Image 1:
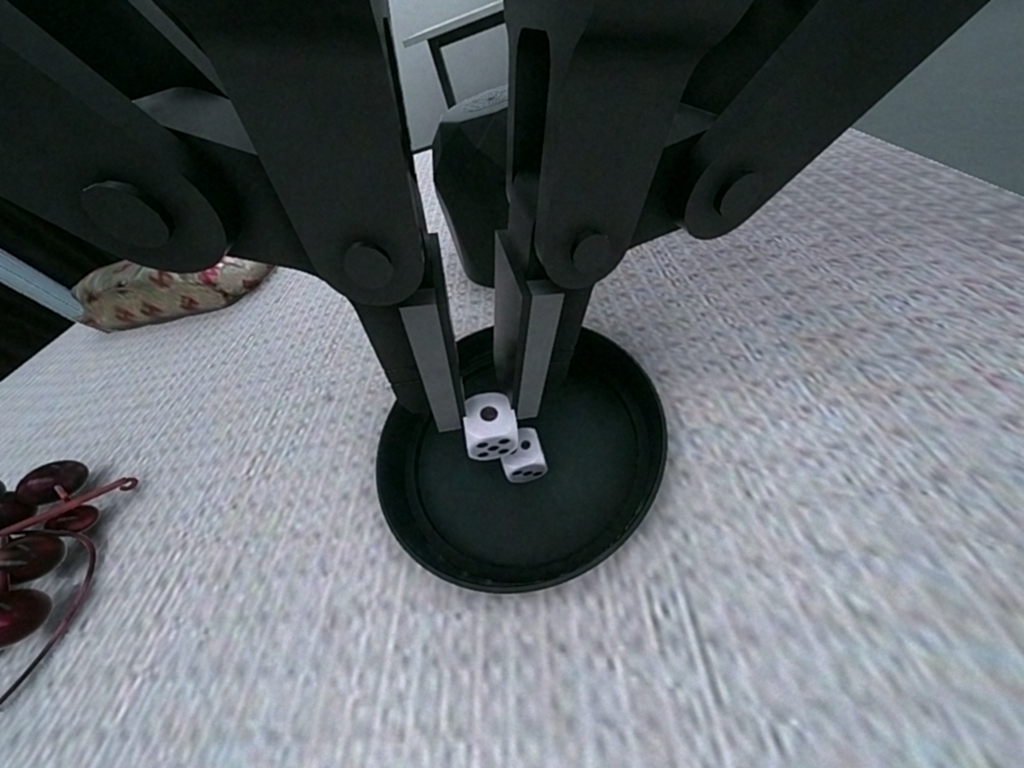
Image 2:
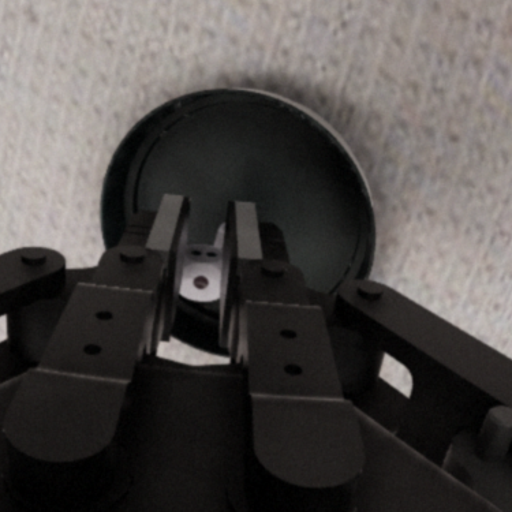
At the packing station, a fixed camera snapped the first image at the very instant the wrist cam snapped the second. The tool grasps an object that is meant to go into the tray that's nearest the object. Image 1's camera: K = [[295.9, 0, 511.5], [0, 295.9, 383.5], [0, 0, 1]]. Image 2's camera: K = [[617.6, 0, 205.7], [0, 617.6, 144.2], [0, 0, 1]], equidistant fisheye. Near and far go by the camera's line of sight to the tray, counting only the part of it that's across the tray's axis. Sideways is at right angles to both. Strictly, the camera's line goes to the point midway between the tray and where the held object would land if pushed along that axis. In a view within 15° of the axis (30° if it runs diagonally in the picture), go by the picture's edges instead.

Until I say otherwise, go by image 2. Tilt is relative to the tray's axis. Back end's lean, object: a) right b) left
a
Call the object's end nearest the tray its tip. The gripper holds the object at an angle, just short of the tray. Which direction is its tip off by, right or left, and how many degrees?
Left, 16 degrees
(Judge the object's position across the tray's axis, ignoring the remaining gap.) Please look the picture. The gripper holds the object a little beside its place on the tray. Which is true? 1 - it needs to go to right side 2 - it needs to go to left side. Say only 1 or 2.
1
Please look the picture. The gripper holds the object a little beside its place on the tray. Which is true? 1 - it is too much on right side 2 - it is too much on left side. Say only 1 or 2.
2
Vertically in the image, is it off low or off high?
Low
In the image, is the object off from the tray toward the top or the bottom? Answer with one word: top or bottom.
bottom
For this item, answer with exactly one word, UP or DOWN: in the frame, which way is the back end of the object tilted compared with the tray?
DOWN
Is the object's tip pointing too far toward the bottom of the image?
No
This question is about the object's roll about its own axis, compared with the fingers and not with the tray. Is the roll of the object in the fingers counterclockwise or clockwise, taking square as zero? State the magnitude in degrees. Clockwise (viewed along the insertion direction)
0°
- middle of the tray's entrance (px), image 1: (507, 418)
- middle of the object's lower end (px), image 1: (489, 437)
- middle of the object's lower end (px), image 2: (202, 262)
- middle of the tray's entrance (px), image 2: (229, 234)
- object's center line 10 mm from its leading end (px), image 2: (201, 280)
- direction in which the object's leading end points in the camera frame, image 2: [0.04, -0.28, 0.96]
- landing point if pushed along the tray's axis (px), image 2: (209, 255)
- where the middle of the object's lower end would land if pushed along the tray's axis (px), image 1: (495, 447)
